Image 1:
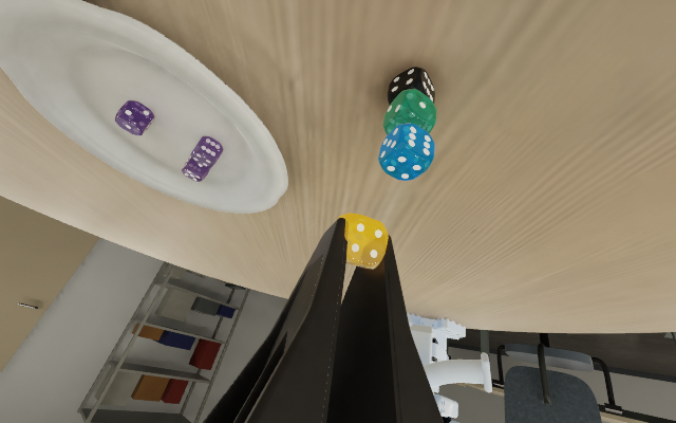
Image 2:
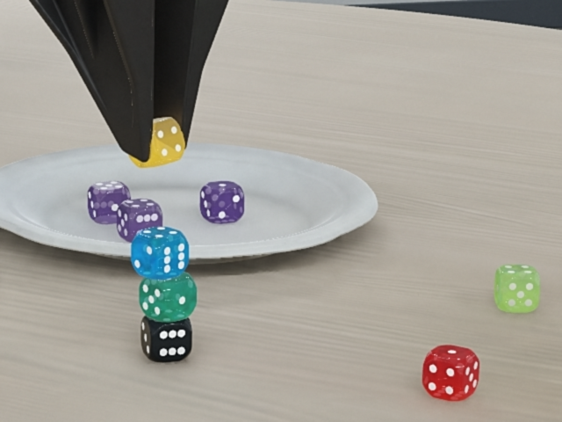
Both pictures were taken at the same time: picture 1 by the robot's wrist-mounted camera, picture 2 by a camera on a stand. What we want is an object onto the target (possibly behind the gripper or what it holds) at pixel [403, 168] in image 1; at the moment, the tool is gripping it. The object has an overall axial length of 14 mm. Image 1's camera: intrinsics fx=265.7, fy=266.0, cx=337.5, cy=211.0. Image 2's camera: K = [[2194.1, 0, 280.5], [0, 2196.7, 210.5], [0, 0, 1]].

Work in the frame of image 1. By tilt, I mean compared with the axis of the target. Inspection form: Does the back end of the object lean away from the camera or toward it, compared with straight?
The back end leans 15° away from the camera.
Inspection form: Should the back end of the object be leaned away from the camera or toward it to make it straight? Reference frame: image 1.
The back end should be leaned 15° toward the camera.
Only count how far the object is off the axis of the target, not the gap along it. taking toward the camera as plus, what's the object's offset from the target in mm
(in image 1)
-4.1 mm
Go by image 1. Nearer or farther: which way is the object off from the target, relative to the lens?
Farther
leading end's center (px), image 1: (362, 219)
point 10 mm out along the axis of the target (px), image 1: (400, 192)
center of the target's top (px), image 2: (160, 232)
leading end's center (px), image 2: (159, 163)
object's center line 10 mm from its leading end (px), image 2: (153, 133)
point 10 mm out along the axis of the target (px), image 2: (160, 202)
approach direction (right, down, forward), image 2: [-0.03, 0.96, 0.28]
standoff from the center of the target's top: 19.8 mm
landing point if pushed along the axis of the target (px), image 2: (159, 222)
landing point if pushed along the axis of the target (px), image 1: (372, 171)
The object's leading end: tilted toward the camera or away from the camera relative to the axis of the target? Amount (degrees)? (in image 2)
toward, 8°
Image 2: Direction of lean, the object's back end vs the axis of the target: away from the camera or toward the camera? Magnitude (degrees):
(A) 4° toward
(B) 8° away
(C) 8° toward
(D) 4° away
B
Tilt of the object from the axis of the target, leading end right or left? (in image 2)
right
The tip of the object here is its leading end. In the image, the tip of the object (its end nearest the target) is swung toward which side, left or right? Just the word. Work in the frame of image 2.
right
